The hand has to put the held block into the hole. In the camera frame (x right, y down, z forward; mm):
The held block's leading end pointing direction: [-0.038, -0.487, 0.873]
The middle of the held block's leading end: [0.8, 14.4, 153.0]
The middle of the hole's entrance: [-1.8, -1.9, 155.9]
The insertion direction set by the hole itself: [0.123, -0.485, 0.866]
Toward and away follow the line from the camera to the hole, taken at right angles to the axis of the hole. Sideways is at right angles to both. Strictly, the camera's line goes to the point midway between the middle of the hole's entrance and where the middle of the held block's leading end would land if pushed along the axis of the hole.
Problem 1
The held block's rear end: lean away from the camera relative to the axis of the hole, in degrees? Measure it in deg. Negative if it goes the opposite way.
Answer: -2
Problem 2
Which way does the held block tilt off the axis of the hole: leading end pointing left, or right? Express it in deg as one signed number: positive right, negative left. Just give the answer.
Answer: -9
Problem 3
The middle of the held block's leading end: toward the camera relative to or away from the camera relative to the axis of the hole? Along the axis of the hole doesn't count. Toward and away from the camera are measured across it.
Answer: Away
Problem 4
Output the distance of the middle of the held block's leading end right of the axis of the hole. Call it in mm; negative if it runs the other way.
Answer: 6.4
